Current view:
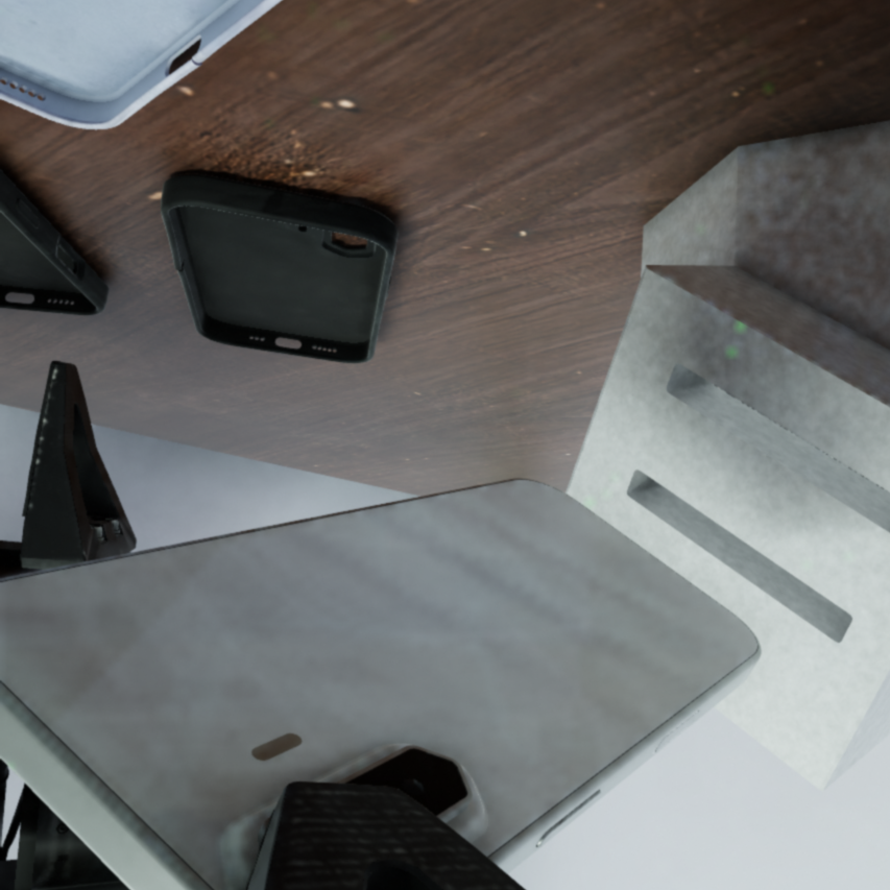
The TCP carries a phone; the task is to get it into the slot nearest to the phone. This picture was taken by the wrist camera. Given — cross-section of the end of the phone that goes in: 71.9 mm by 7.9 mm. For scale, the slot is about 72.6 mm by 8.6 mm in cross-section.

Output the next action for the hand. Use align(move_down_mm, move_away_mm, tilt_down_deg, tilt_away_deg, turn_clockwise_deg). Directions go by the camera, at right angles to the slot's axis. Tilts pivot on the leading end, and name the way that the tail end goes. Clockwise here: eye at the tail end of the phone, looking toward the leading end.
align(4.4, -2.5, -1, 12, -4)
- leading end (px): [645, 566]
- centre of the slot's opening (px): [732, 551]
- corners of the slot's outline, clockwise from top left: [635, 467], [854, 617], [839, 644], [625, 494]
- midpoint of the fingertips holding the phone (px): [312, 852]
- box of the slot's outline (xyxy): [625, 467, 854, 644]
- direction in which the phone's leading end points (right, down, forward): [0.41, -0.12, 0.91]
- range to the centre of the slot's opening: 27.6 cm
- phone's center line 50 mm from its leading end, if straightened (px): [497, 622]
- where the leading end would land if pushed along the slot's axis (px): [719, 538]
